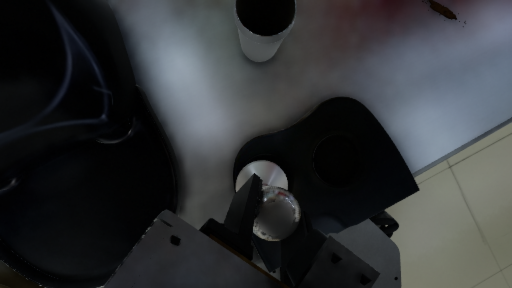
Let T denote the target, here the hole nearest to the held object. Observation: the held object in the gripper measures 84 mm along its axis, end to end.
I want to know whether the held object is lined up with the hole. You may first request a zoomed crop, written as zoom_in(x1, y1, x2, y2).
zoom_in(200, 130, 310, 240)
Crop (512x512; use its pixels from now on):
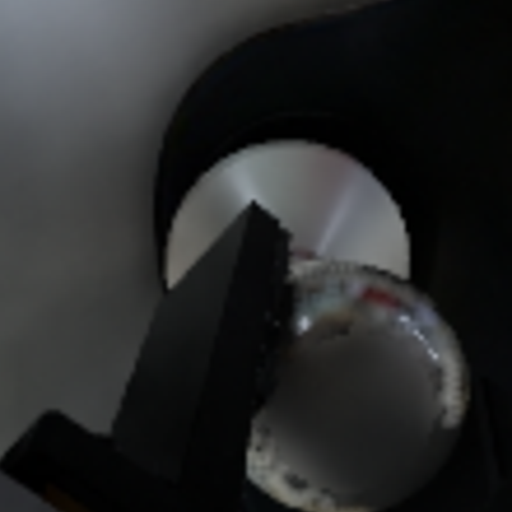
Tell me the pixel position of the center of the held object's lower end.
[286, 258]
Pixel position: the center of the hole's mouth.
[308, 242]
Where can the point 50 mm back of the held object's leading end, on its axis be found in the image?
[320, 336]
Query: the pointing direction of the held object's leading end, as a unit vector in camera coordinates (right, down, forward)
[-0.11, -0.12, 0.99]
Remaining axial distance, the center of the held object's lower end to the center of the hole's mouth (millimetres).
Hard to tell when looking along the axis: roughly 6 to 34 mm. A side view would settle it.
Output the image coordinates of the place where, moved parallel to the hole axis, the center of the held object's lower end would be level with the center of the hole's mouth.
[282, 251]
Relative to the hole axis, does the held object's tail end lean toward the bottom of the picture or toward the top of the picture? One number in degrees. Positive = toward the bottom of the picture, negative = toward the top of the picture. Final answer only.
8
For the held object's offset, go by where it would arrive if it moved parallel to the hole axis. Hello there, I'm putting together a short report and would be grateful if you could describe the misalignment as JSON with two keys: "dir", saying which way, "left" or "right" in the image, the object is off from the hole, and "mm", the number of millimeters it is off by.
{"dir": "left", "mm": 6.4}
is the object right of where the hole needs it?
no
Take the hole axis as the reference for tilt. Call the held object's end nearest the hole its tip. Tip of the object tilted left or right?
Left
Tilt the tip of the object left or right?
Right
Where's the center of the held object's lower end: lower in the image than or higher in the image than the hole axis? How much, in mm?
Lower, 2.2 mm
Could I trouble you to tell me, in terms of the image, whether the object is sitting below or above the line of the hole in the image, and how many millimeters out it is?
Below, 2.2 mm
